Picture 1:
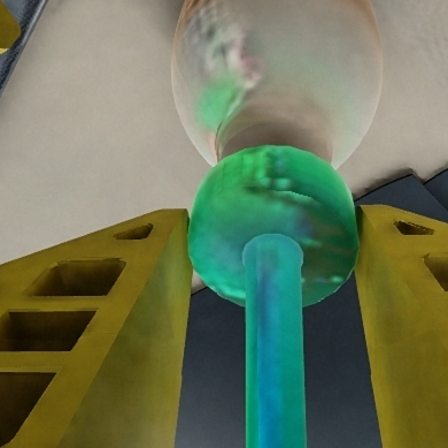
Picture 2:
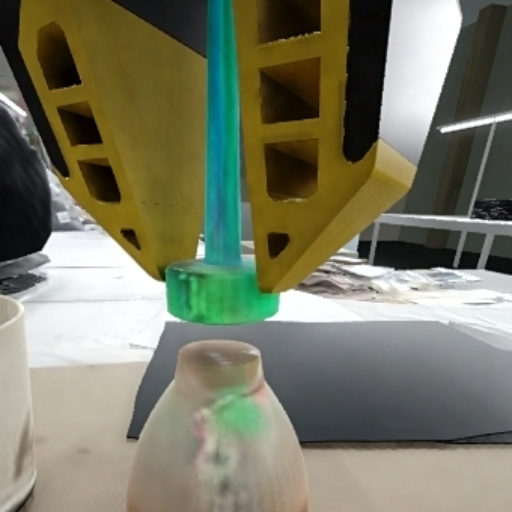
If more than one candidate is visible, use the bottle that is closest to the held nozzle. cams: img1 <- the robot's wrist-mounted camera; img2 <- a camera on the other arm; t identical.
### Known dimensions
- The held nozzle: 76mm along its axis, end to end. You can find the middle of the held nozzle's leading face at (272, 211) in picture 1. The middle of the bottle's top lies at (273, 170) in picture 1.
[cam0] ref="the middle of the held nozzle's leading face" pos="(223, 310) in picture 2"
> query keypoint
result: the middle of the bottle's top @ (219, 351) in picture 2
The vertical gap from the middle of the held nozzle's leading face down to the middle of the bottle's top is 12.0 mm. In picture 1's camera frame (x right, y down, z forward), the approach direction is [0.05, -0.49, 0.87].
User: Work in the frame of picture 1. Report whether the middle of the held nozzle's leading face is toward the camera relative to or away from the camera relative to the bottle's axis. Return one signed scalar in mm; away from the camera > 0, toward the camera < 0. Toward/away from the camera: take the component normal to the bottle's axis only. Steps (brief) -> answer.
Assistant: Picture 1: leading end at (272, 211), bottle at (273, 170)
Picture 2: leading end at (223, 310), bottle at (219, 351)
Let g be the gap along the axis, d the offset away from picture 1's camera, and s the offset to the right in picture 1
s ≈ 0.0 mm
In picture 1 it looks 8.2 mm out along the axis: 0.58 g + 0.82 d = 8.2
In picture 2 it looks 11.7 mm out along the axis: 0.94 g + 0.27 d + 0.19 s = 11.7
Solving: g = 12.0 mm, d = 1.5 mm
Final answer: 1.5

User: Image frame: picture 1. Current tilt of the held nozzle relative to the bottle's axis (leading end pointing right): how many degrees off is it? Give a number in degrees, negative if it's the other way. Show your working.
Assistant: Leading end at (272, 211)
30 mm back along its center line: (272, 338)
If it were straight, that would be at (270, 341)
The difference has a component of 2.3 px right
At about 6.68 px/mm, that's 2.3 / 6.68 = 0.3 mm
Its back end leans asin(0.3 / 30) = 1° that way, so its leading end points left
Final answer: -1

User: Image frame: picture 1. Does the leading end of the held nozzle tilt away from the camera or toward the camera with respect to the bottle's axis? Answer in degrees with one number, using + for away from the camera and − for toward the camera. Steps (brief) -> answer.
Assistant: If it were straight, the held nozzle would be seen about 40° from end-on
It's seen about 38° from end-on
Its back end leans 40 - 38 = 2° toward the camera, so its leading end points away from the camera
Final answer: 2
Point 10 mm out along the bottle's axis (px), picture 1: (273, 198)
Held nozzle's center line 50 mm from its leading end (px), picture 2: (221, 88)
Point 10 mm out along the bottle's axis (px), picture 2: (220, 318)
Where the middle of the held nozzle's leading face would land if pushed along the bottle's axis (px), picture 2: (222, 350)
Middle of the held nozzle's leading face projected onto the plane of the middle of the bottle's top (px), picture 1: (273, 176)

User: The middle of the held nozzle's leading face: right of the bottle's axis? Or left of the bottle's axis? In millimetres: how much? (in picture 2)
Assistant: Right, 0.9 mm
